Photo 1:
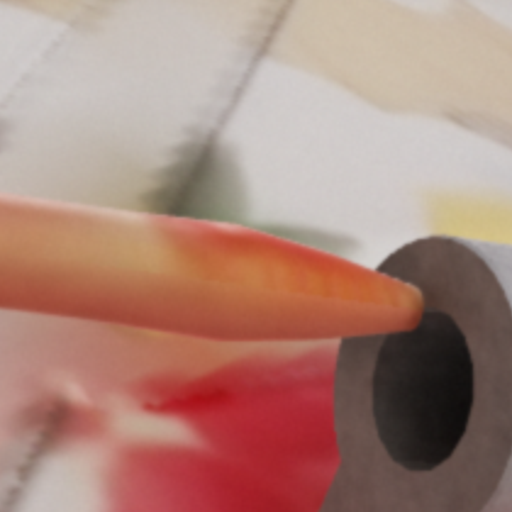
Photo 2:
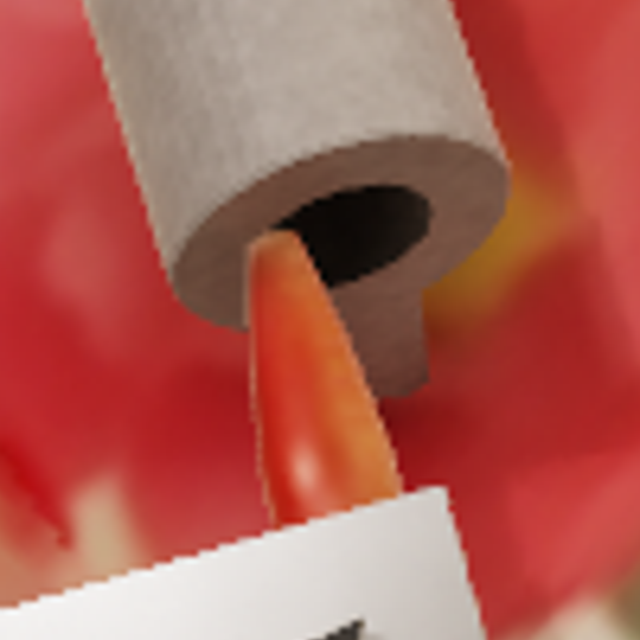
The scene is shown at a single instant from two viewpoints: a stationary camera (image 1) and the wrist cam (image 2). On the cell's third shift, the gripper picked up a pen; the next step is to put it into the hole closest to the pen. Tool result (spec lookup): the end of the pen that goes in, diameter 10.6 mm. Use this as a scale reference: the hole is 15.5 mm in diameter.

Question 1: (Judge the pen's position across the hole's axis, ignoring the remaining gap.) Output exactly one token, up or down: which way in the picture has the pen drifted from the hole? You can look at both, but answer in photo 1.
up
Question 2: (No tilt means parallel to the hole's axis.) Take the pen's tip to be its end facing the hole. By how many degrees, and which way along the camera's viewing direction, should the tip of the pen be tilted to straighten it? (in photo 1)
3.9° away from the camera
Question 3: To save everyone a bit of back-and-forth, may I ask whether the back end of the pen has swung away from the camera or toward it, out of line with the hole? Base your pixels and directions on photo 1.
Away
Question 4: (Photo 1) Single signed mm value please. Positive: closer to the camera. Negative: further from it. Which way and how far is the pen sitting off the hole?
-1
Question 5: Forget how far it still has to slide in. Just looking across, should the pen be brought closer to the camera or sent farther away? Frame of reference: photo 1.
closer
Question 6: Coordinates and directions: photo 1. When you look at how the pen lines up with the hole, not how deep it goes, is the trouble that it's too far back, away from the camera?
Yes
